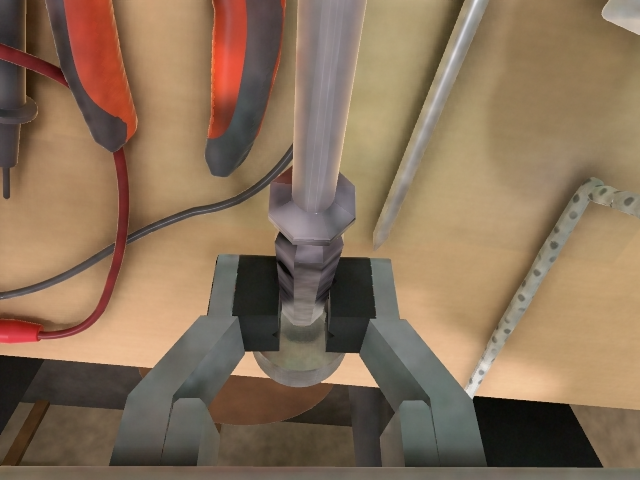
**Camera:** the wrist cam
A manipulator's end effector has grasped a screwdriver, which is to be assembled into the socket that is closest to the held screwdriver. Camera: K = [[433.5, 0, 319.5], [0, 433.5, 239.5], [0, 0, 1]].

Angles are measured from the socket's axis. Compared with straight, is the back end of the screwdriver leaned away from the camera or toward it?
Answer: Toward the camera

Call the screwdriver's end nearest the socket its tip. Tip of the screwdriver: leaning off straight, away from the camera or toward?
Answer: Away

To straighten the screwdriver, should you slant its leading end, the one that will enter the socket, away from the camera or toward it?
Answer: toward
